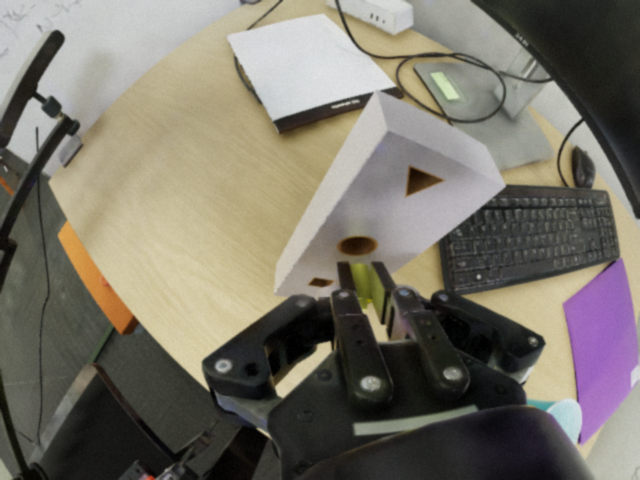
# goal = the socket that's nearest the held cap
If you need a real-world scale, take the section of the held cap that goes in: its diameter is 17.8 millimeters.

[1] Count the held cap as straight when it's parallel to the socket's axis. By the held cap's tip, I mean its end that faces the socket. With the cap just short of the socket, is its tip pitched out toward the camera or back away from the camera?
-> Out toward the camera

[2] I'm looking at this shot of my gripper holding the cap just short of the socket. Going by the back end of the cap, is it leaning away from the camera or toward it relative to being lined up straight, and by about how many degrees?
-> Away from the camera, 5°

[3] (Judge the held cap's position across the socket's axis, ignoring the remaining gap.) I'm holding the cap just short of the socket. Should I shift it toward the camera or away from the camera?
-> I should shift it toward the camera.

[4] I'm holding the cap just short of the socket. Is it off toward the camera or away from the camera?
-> It's off away from the camera.

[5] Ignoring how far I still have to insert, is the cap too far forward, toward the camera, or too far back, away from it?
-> It's too far back.
